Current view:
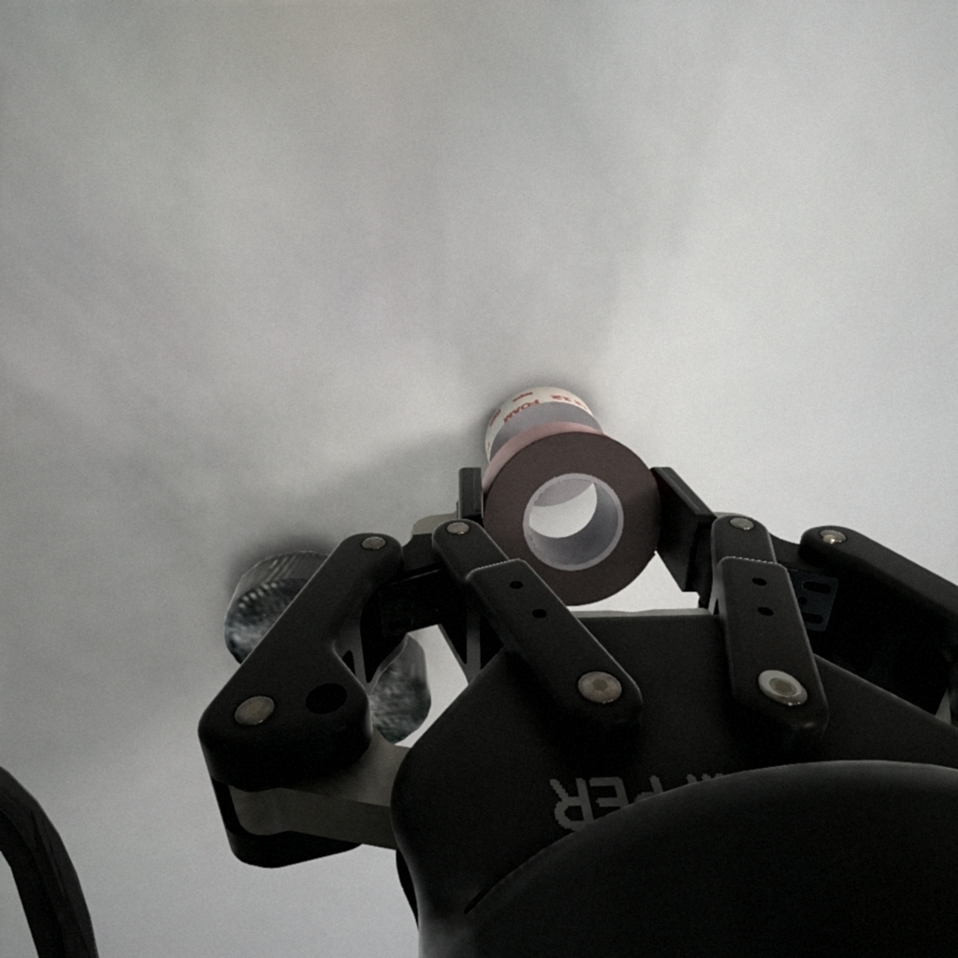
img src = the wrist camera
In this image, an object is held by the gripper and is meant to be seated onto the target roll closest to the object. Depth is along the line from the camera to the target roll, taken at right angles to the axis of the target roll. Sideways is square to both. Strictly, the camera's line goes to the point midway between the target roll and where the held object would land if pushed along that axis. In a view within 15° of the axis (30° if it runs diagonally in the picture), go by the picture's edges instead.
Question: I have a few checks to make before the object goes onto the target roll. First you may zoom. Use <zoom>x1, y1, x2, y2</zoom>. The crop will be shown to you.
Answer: <zoom>420, 330, 750, 660</zoom>
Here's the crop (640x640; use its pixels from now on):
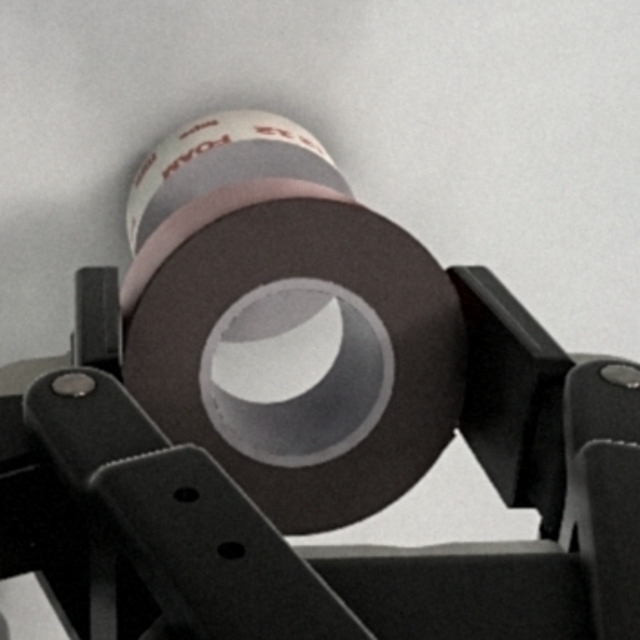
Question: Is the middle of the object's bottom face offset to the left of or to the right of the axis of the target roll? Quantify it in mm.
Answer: left, 2.5 mm
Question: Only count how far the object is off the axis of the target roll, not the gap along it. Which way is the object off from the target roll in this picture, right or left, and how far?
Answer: Left, 2.5 mm
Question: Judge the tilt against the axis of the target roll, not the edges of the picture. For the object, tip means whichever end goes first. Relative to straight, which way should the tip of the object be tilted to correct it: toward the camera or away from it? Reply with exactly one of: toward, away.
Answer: toward
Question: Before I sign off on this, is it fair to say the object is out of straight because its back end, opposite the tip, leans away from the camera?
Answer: No
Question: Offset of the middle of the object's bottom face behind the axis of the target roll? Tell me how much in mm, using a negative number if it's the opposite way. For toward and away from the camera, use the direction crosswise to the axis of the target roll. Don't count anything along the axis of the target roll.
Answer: -2.7
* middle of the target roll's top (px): [248, 246]
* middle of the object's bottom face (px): [269, 332]
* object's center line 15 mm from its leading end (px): [285, 355]
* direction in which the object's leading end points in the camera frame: [-0.03, -0.21, 0.98]
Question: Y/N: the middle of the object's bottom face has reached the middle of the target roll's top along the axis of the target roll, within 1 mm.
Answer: no
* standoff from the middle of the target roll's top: 34.6 mm
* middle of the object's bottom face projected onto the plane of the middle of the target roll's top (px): [231, 240]
